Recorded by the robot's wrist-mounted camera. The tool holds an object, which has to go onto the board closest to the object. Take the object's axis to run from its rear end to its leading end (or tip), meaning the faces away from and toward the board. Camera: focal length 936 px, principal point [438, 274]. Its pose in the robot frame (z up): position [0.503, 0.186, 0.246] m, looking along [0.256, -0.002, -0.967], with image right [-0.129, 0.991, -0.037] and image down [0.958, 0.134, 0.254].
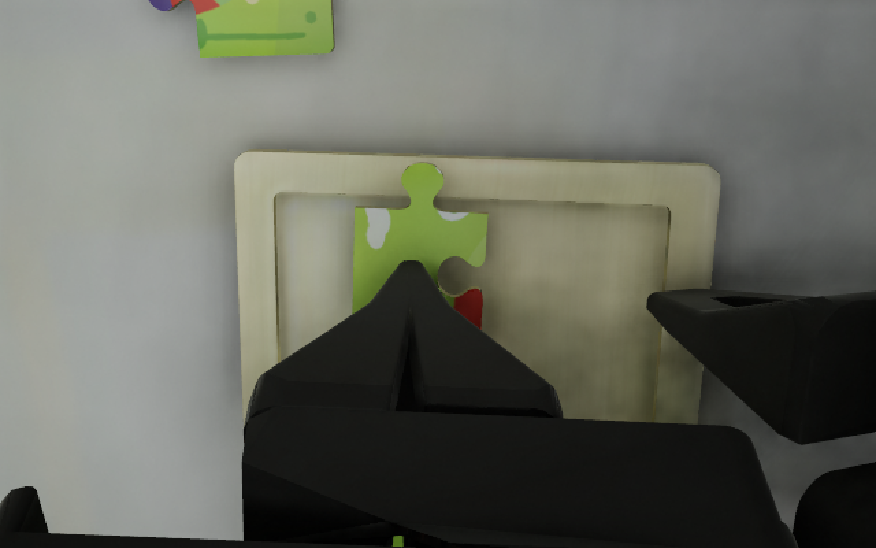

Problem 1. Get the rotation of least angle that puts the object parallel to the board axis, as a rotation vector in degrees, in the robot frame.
[1, 0, 0]
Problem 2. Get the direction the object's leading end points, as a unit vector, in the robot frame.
[0.00, -0.02, -1.00]
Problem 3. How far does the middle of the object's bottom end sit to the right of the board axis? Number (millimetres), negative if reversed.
-13.5
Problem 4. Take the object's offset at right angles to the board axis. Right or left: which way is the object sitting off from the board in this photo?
left
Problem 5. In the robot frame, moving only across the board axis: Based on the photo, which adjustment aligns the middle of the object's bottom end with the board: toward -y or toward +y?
+y
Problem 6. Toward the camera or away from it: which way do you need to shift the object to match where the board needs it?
Away
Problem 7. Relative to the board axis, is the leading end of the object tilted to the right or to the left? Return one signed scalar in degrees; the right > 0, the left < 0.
-1.3
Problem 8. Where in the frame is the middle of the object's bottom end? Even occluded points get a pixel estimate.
[419, 272]
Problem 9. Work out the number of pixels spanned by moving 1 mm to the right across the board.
4.3
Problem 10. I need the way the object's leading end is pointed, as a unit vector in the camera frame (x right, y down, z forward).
[0.01, -0.26, 0.97]
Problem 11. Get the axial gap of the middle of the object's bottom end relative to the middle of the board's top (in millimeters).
2.8 mm
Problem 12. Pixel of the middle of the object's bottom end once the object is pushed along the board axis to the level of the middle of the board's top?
[419, 269]
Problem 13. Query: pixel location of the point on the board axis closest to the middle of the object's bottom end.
[467, 385]
